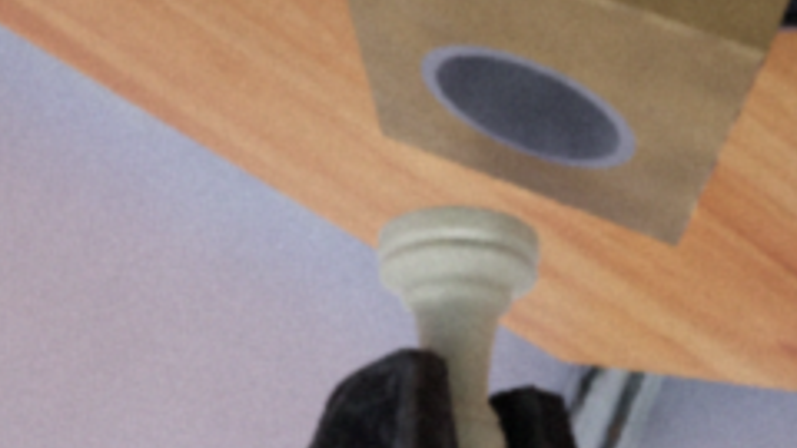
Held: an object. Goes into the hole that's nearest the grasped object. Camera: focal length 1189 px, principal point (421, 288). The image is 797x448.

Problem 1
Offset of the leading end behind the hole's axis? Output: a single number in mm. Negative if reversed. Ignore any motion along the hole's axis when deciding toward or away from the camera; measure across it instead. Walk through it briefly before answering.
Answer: Leading end at (459, 237), hole at (526, 110)
Gap along the axis ≈ 14.5 mm
Pushed straight in, it lands at (508, 124)
Its miss has a component of 19.7 px away from the viewer
Scale that way ≈ 3.37 px/mm
Offset = 19.7 / 3.37 = 5.8 mm
Final answer: 5.8

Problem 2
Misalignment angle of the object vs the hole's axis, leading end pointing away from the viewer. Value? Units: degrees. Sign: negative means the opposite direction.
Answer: 9

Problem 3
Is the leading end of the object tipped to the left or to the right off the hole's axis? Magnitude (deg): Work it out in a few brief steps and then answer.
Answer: Leading end at (459, 237)
10 mm back along its center line: (456, 322)
If it were straight, that would be at (423, 318)
The difference has a component of 31.9 px to the right
At about 9.23 px/mm, that's 31.9 / 9.23 = 3.5 mm
Its back end leans asin(3.5 / 10) = 20° that way, so its leading end points to the left
Final answer: Left, 20°

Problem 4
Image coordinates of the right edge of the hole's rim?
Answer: (617, 150)

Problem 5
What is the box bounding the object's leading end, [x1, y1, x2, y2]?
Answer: [378, 204, 540, 266]

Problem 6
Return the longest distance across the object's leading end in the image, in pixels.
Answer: 161 px

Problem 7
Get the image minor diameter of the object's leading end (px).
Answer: 62 px

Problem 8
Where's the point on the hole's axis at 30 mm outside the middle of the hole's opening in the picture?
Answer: (416, 360)

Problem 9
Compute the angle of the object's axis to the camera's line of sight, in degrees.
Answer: 68°
